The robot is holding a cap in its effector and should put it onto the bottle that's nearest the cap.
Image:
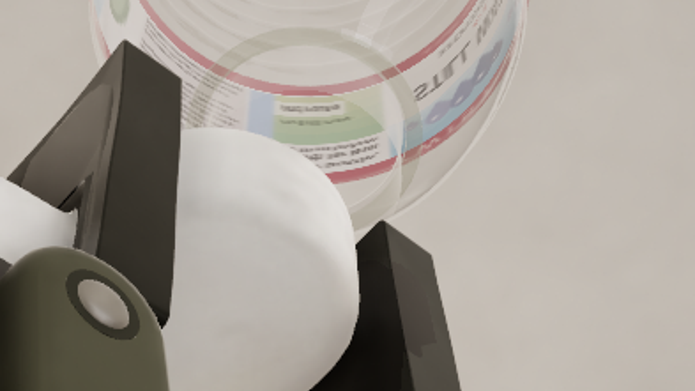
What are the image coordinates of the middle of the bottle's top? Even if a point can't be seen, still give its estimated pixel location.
(300, 181)
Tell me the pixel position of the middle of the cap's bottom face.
(210, 250)
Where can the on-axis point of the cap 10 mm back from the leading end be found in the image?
(210, 310)
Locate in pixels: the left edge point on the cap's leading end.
(67, 240)
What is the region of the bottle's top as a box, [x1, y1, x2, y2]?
[201, 90, 400, 265]
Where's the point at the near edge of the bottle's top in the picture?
(312, 89)
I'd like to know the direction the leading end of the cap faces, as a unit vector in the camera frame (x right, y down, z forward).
[0.01, -0.56, 0.83]
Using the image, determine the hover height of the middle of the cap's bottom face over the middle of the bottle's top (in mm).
19.4 mm
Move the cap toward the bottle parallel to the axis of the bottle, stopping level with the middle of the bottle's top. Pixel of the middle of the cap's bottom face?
(225, 158)
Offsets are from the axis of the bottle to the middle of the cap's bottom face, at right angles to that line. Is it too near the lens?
Yes
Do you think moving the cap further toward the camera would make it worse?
Yes
